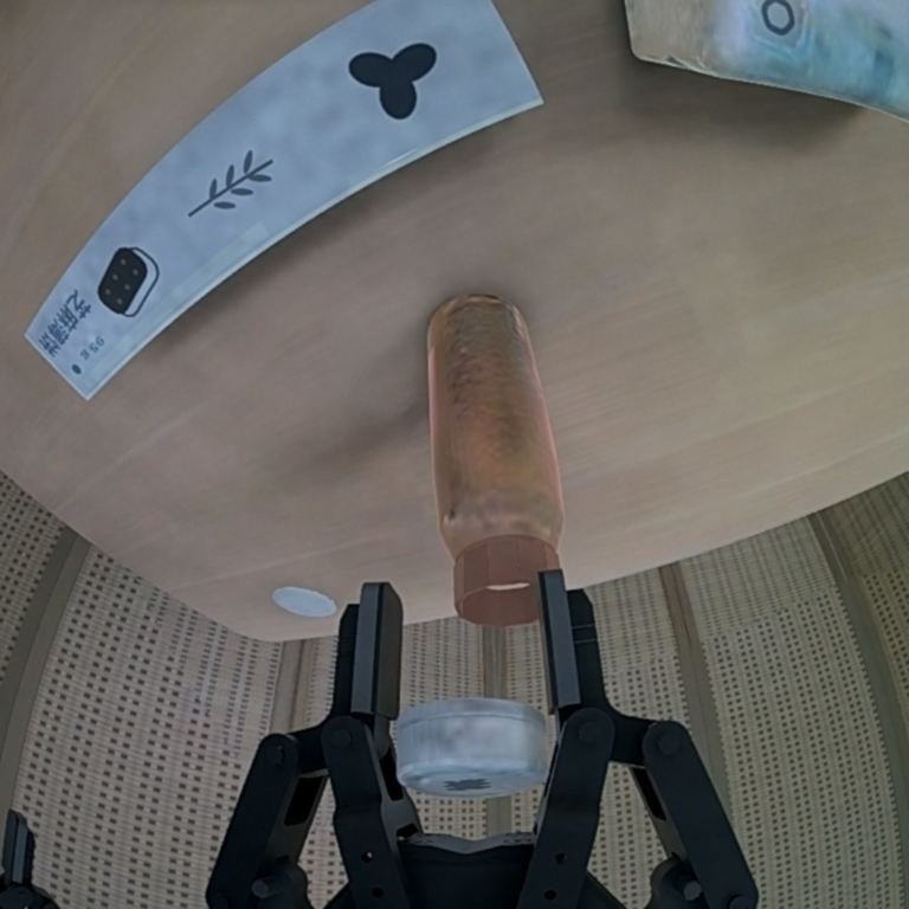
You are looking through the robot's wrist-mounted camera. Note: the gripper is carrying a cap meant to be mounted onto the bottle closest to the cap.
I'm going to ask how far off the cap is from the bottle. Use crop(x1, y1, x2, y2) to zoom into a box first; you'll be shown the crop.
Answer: crop(300, 520, 600, 820)
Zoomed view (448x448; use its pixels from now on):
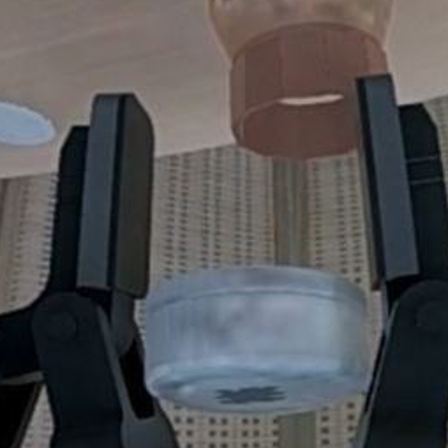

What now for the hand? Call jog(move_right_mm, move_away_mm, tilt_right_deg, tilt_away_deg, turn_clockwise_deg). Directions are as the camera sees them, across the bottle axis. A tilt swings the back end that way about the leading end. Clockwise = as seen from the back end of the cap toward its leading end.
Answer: jog(12.7, 2.6, -1, 11, 0)
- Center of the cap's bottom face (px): (255, 308)
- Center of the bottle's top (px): (313, 130)
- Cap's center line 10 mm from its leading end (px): (256, 357)
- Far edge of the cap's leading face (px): (260, 340)
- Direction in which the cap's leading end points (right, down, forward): [0.01, -0.58, 0.81]
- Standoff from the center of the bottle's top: 38 mm
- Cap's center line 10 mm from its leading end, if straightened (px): (255, 359)
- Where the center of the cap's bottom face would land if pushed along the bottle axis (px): (253, 128)
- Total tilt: 11.2 degrees
